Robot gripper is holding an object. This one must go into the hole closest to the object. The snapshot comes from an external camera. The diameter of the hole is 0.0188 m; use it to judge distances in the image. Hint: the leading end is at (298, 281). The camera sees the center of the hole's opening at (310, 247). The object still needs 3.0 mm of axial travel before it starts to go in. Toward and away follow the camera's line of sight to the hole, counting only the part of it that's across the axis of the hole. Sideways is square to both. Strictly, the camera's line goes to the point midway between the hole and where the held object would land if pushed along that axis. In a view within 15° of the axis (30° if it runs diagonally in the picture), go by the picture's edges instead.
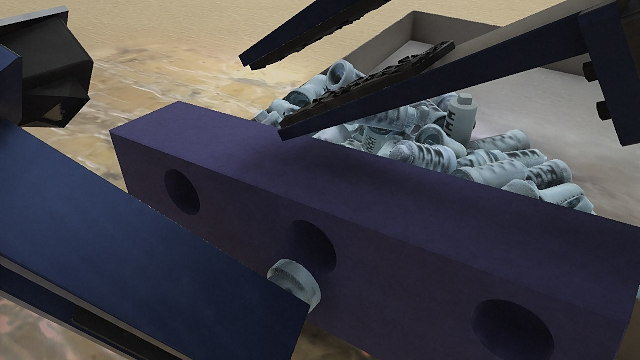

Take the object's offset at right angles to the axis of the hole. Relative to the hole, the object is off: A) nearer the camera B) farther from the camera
B
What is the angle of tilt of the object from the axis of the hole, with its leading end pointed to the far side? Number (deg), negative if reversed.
-4
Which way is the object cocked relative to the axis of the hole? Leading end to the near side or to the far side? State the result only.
Near side
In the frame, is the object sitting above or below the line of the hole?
Below
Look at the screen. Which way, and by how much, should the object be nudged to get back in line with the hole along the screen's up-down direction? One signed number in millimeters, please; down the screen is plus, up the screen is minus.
-5.1 mm
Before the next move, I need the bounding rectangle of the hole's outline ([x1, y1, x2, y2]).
[285, 219, 336, 274]
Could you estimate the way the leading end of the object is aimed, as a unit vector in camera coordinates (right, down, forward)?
[0.60, -0.51, 0.62]
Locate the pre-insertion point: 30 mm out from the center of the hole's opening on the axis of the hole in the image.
(238, 311)
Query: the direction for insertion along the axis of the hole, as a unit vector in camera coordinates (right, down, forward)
[0.59, -0.44, 0.67]
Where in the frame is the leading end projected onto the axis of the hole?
(303, 253)
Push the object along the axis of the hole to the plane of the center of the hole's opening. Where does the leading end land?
(304, 275)
